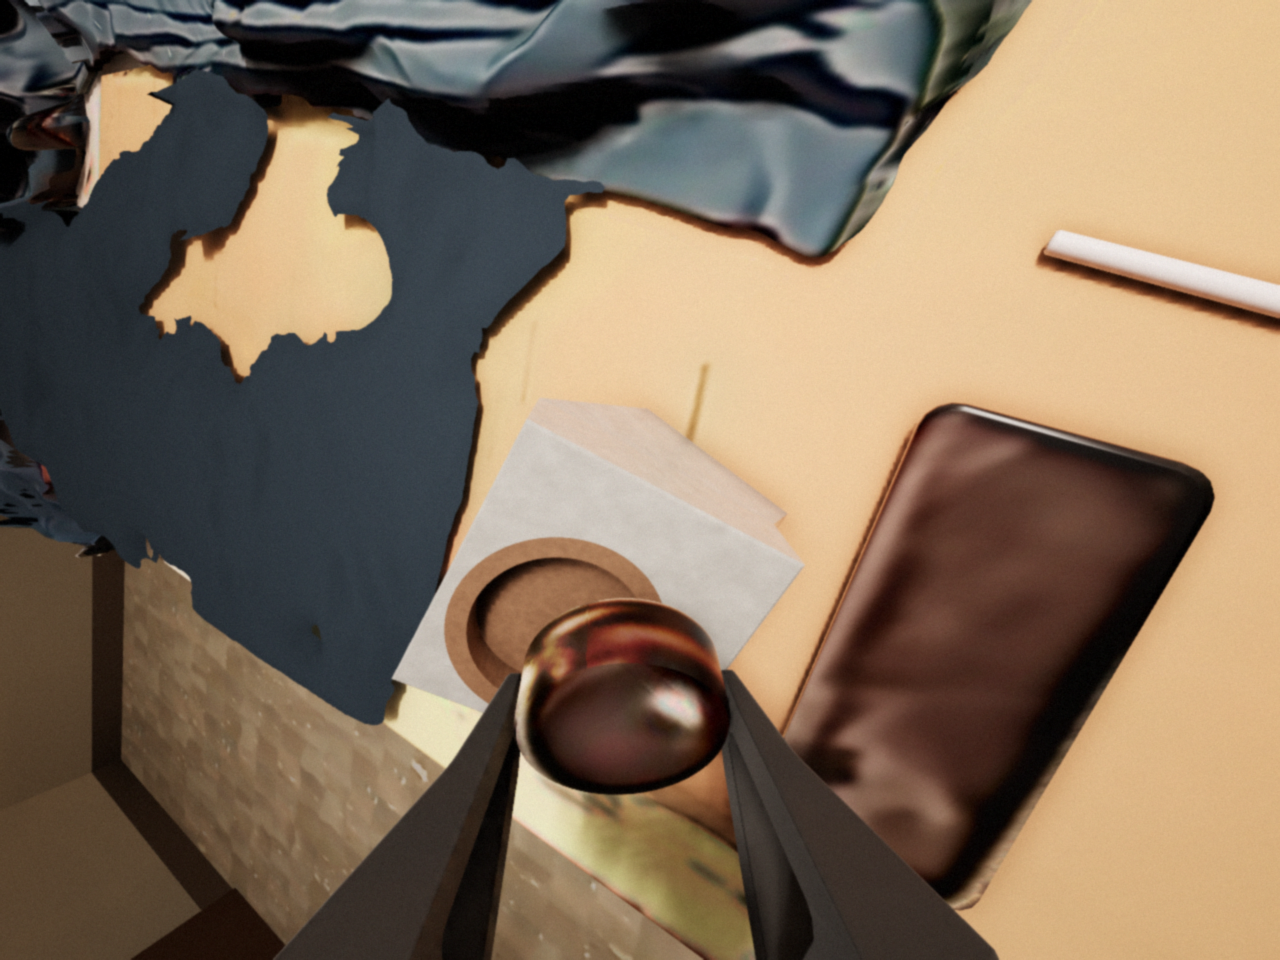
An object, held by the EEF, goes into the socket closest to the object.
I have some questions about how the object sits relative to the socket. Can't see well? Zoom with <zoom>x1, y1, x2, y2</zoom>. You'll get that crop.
<zoom>390, 440, 840, 890</zoom>
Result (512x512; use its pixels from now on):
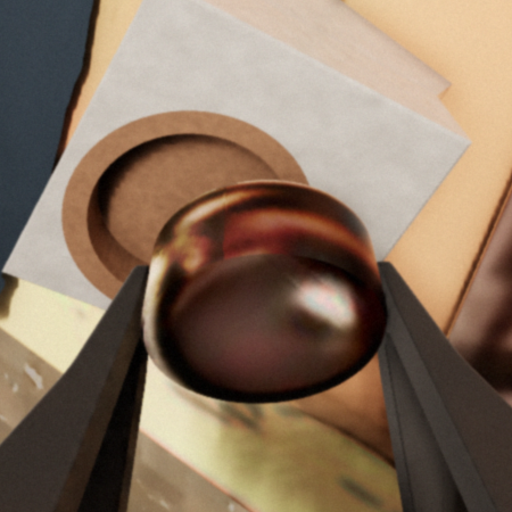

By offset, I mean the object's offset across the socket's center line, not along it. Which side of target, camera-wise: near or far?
Near.

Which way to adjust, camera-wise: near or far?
Far.

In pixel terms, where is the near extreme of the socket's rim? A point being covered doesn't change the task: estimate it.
x=191, y=133

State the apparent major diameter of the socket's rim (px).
204

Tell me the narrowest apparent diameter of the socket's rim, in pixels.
169

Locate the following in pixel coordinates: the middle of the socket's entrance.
x=190, y=223

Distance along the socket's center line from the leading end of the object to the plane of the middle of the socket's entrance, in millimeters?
16 mm

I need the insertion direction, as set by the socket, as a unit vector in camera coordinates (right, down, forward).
[-0.07, -0.34, 0.94]

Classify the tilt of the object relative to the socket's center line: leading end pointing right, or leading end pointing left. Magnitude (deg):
1° right

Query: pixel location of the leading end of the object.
x=263, y=260

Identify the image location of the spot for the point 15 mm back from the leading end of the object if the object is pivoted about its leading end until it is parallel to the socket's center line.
x=266, y=306

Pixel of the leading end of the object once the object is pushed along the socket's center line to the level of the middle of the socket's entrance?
x=261, y=219

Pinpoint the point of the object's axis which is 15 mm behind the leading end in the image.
x=265, y=315

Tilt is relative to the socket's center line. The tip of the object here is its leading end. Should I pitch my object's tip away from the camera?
Yes.

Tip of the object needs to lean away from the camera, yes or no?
Yes

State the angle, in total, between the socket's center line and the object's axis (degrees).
10
